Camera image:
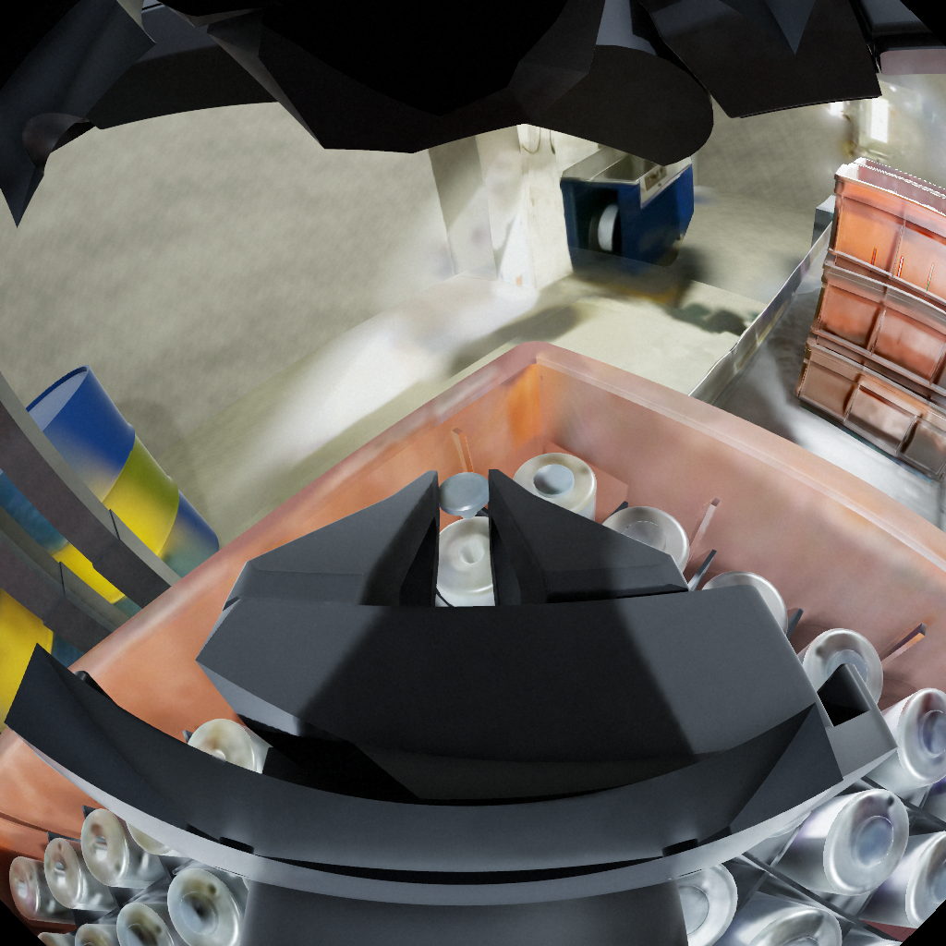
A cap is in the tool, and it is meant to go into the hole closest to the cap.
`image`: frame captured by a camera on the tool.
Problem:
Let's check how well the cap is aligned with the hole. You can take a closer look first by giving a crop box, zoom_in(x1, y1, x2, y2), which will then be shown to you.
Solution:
zoom_in(390, 460, 530, 600)
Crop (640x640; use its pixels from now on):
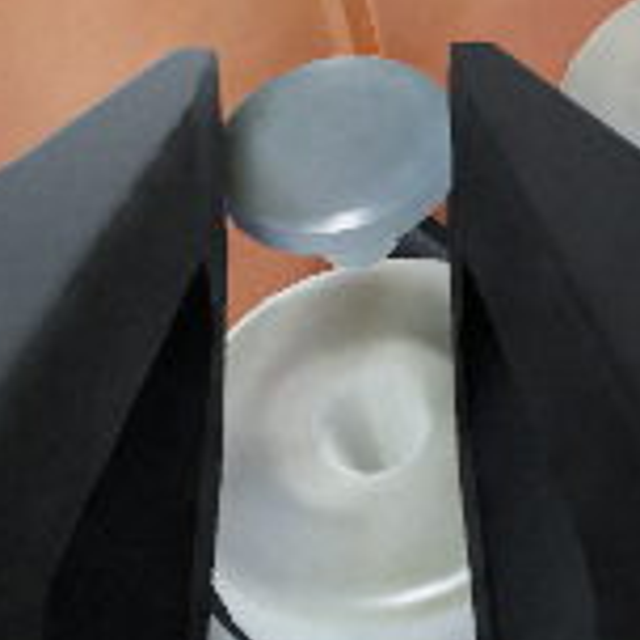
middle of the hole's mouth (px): [371, 423]
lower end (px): [359, 239]
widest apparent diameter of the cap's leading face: 81 px
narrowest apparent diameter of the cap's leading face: 58 px
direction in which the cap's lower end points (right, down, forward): [0.17, 0.74, 0.65]
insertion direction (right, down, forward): [0.18, 0.68, 0.71]
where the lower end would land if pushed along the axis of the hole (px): [422, 449]
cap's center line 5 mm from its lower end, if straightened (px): [344, 191]

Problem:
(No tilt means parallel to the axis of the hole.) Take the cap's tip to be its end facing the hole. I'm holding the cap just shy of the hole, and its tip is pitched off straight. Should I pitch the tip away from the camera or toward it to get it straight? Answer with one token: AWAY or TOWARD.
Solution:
AWAY

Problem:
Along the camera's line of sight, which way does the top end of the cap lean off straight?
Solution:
Away from the camera

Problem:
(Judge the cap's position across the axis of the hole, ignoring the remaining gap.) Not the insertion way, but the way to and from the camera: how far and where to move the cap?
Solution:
3.7 mm farther from the camera

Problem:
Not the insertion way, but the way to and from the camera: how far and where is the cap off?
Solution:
3.7 mm too close to the camera

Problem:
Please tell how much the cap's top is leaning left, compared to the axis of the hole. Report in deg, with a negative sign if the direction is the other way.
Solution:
-2

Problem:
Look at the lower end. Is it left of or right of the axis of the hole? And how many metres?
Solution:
0.0031 m right

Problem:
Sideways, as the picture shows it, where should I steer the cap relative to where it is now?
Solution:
Further left
